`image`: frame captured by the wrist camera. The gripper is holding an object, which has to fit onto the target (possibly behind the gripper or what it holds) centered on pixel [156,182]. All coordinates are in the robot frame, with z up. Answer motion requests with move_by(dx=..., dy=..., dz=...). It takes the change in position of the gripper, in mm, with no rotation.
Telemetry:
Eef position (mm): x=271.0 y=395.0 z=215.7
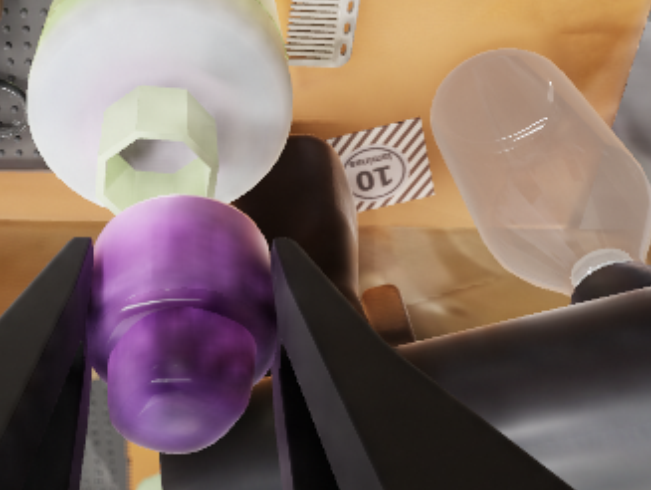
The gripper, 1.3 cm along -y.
move_by(dx=0.0, dy=-13.0, dz=0.0)
